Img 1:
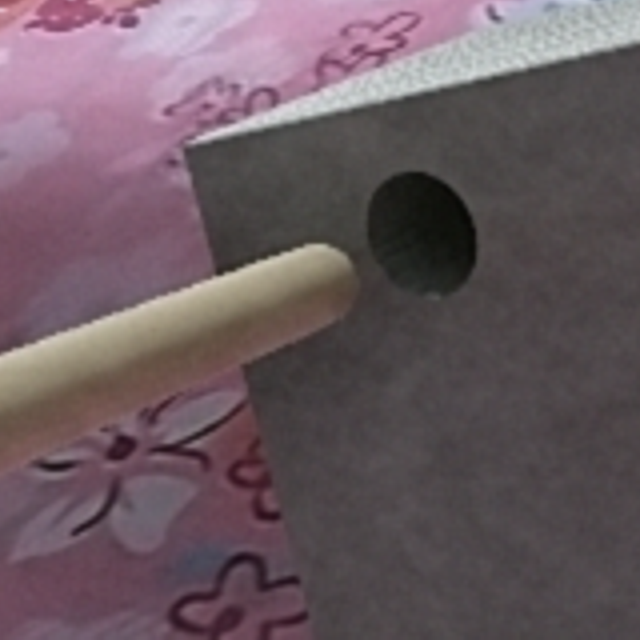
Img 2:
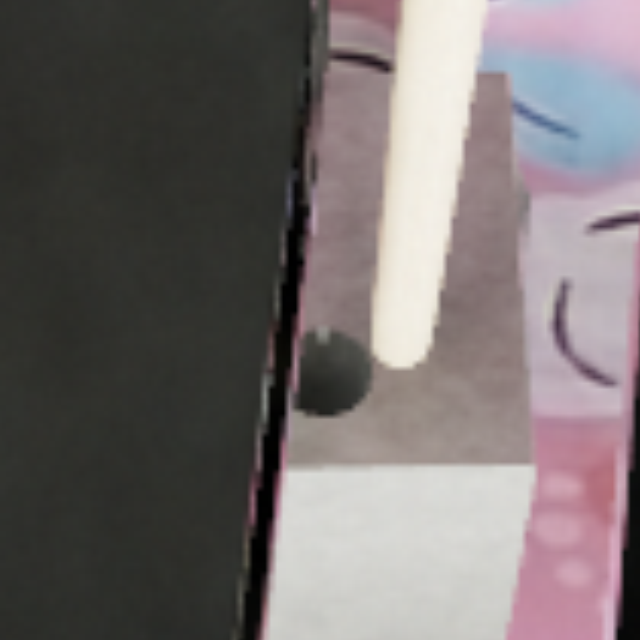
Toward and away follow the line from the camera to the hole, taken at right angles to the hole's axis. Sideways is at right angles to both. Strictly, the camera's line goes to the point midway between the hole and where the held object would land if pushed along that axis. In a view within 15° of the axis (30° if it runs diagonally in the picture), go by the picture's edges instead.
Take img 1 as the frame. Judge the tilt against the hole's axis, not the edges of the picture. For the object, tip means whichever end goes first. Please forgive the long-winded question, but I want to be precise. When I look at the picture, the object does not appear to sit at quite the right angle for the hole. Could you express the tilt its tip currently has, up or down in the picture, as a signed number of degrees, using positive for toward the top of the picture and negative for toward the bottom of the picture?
-3°
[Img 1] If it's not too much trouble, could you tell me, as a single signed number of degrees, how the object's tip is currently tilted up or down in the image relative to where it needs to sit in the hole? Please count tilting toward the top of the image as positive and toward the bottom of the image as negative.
-3°
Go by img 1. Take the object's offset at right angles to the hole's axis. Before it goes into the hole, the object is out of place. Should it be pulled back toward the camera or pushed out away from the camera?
Pulled back
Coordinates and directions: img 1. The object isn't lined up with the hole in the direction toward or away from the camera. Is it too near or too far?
Too far
